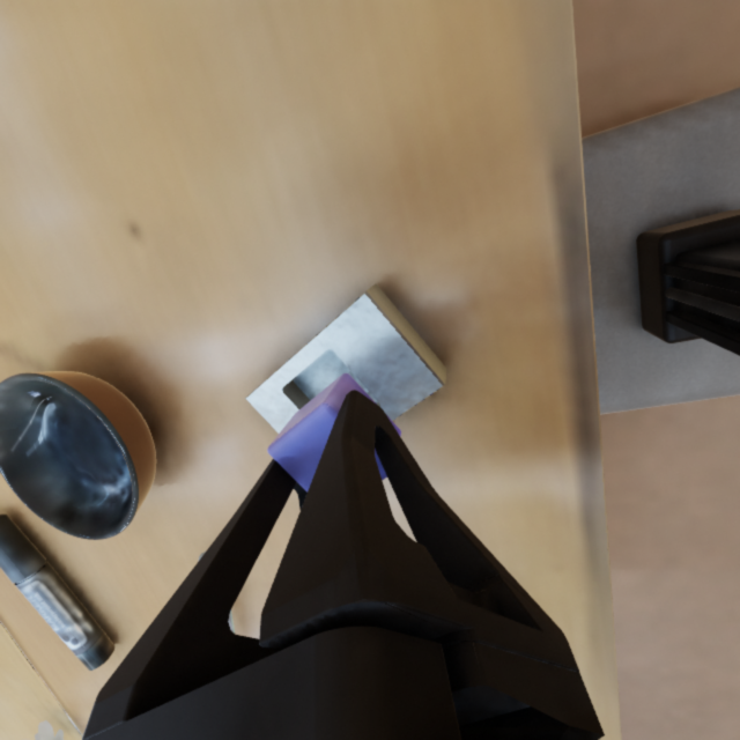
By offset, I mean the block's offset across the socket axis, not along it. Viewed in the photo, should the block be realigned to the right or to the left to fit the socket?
Left
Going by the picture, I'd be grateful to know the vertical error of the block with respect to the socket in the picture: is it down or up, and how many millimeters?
Down, 1.4 mm
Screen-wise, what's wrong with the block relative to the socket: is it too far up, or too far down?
It's too far down on the screen.
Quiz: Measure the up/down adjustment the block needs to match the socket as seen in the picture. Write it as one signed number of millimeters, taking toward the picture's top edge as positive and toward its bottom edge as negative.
+1.4 mm
